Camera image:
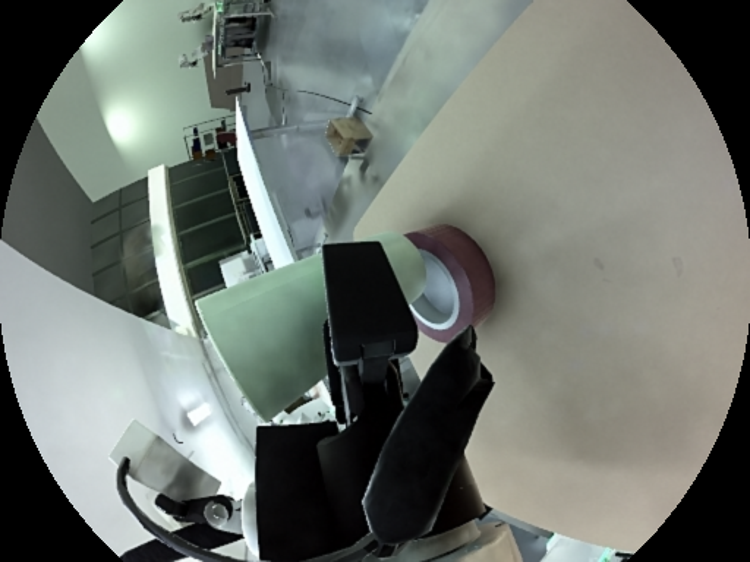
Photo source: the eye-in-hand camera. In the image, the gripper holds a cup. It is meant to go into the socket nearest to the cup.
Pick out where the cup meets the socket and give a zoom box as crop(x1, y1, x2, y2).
crop(150, 100, 500, 450)
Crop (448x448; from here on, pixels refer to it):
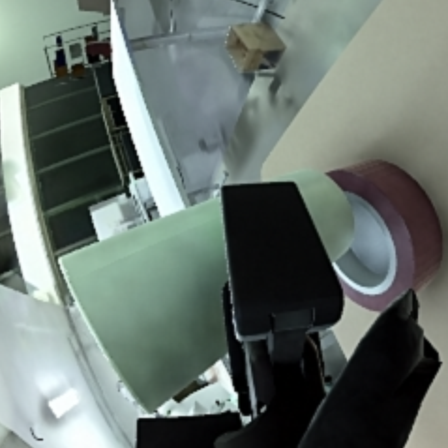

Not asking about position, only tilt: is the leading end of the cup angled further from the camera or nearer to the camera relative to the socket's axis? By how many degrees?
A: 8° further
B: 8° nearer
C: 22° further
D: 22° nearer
A

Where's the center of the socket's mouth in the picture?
(353, 244)

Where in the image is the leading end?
(317, 213)

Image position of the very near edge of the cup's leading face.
(347, 195)

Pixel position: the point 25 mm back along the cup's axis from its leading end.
(292, 228)

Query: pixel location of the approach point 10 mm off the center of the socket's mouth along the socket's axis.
(344, 249)

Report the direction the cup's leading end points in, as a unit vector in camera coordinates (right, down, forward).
[0.71, -0.41, 0.58]

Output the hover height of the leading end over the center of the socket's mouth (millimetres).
25.2

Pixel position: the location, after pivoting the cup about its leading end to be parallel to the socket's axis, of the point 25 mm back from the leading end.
(288, 225)

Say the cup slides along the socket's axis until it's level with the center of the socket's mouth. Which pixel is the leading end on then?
(344, 202)
